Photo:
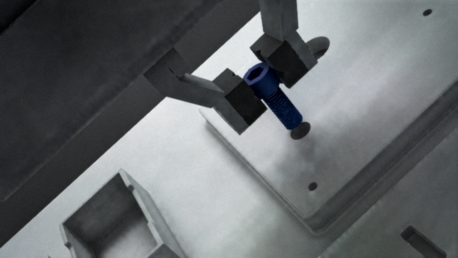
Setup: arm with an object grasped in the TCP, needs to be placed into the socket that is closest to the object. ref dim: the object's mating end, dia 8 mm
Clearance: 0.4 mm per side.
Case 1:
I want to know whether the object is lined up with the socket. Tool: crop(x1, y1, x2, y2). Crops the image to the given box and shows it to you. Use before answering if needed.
crop(230, 60, 330, 160)
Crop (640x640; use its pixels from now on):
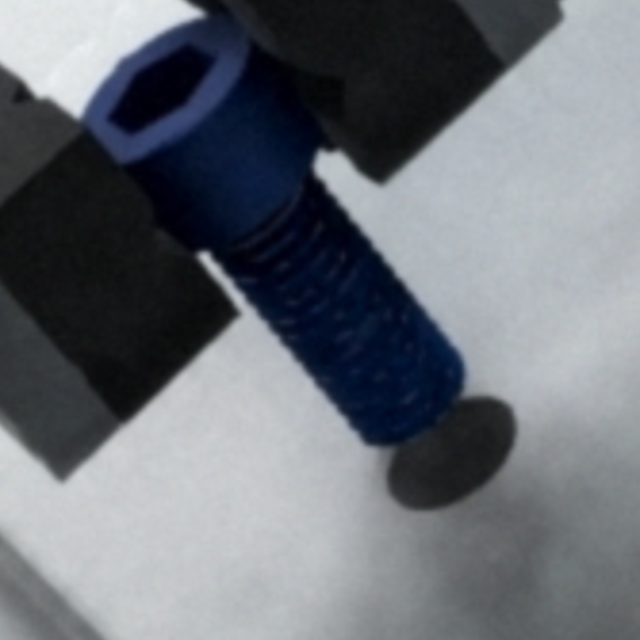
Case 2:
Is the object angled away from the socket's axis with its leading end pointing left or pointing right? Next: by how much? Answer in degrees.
0.7° right
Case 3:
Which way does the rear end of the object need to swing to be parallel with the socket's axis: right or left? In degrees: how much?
0.7° right
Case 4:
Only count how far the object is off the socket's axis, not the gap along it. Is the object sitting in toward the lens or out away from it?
out
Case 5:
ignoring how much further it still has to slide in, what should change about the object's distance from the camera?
make it closer
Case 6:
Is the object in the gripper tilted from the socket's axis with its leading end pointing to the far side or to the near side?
near side
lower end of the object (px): [414, 401]
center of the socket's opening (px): [450, 452]
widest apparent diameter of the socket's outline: 145 px
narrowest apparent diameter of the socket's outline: 86 px
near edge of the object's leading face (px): [437, 430]
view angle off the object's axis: 56.9°
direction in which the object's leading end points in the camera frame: [0.58, 0.65, 0.49]
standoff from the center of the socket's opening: 2.2 mm
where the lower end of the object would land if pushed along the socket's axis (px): [432, 424]
